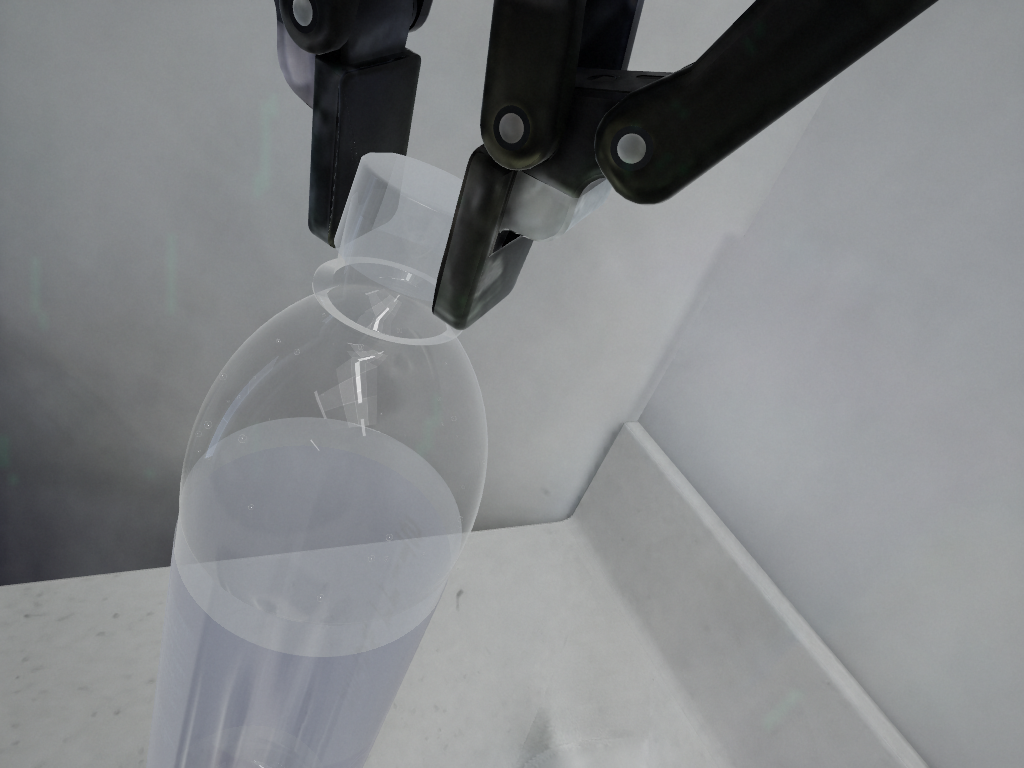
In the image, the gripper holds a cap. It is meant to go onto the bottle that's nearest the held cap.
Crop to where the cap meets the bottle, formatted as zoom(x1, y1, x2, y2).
zoom(290, 160, 550, 420)
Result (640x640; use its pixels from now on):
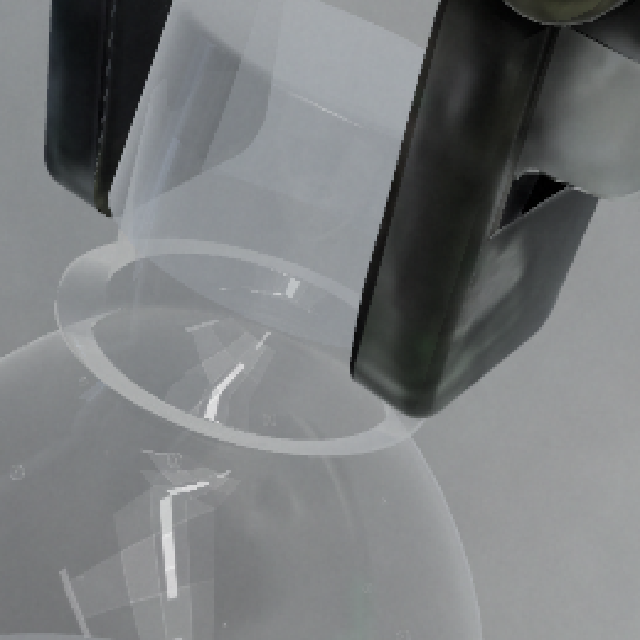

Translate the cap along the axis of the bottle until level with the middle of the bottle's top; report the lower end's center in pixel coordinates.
[261, 326]

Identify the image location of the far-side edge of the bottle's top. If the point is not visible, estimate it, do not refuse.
[277, 251]

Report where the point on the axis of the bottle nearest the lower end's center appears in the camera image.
[275, 257]

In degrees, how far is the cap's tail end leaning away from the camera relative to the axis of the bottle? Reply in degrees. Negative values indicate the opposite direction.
3

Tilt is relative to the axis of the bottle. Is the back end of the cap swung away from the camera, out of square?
Yes

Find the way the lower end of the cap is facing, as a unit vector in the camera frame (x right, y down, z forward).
[-0.42, 0.79, 0.45]

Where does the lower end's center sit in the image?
[281, 255]

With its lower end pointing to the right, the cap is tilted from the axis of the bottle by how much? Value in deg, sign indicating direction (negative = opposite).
-5

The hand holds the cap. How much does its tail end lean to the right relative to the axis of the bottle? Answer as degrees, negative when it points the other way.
5

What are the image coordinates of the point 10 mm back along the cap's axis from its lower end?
[323, 149]

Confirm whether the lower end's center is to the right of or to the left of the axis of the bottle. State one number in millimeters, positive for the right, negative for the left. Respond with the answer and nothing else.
0.4

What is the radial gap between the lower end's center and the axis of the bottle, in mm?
0.8
